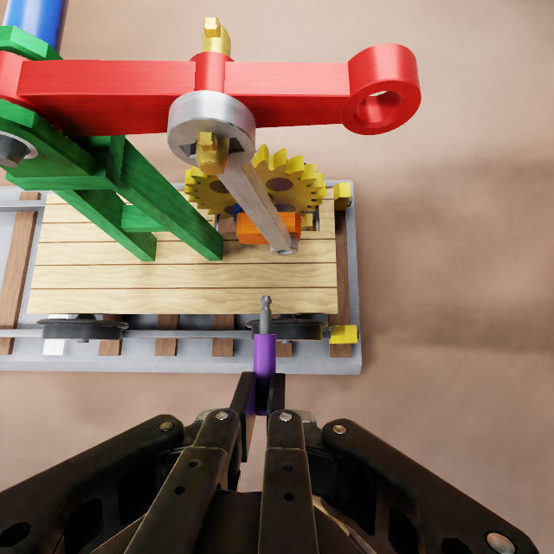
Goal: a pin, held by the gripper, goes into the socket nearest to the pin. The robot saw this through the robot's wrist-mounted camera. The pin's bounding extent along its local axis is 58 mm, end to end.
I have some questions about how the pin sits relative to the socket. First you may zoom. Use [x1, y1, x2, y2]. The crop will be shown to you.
[210, 240, 340, 370]
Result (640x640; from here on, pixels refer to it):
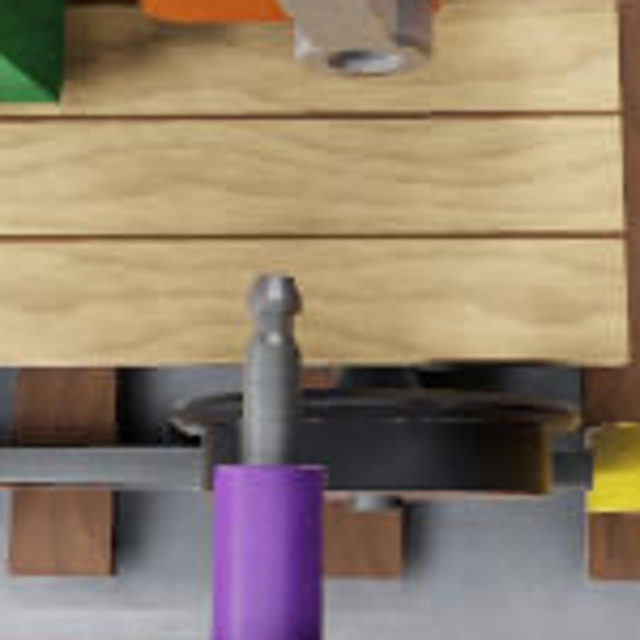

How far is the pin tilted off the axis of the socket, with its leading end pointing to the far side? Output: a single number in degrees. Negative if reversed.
-1

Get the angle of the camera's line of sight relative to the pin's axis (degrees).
83

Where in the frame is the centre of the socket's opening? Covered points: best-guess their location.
(363, 60)

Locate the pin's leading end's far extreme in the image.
(275, 280)

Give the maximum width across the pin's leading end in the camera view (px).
49

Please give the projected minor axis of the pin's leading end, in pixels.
6

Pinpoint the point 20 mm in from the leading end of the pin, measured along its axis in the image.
(270, 469)

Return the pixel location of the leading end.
(274, 277)

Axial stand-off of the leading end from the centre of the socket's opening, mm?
23.3 mm

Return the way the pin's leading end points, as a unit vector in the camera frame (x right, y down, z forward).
[0.01, -0.98, 0.19]

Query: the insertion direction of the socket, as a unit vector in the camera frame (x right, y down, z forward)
[0.00, -0.98, 0.20]

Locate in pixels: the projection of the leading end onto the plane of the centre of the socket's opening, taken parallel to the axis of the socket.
(276, 64)

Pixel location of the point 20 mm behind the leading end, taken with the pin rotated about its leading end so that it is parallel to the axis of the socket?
(272, 469)

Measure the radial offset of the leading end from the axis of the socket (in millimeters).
9.6
